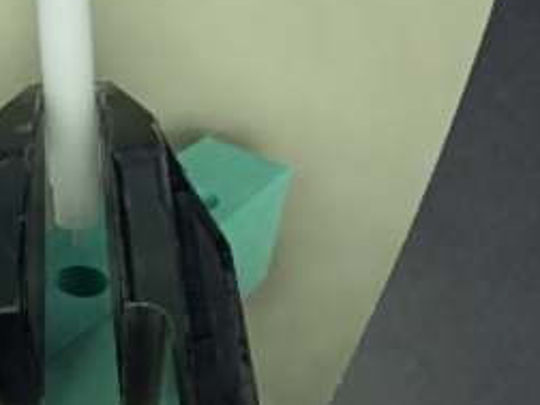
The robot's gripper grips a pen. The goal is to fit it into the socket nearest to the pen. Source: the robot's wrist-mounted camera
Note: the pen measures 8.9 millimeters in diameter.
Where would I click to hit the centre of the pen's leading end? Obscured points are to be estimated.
(79,245)

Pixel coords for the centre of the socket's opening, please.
(81,281)

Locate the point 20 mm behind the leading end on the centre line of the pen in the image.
(73,148)

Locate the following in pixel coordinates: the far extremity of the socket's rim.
(83,265)

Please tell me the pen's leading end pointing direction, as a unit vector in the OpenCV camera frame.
[0.05, 0.93, 0.38]

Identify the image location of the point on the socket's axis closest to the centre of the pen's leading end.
(82,273)

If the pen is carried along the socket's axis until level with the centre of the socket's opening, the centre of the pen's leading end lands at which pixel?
(78,252)

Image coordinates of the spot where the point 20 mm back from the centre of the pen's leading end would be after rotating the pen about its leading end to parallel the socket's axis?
(89,149)

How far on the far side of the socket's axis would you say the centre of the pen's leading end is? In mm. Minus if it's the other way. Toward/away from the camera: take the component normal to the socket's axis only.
+9.2

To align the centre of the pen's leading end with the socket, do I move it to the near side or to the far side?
near side

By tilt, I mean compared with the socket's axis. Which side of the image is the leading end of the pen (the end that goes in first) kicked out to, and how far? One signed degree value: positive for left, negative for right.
-8°

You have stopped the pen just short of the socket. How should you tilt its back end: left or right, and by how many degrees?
Right, 8°

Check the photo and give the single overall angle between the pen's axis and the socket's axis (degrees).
8

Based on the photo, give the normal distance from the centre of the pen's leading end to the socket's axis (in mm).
9.2
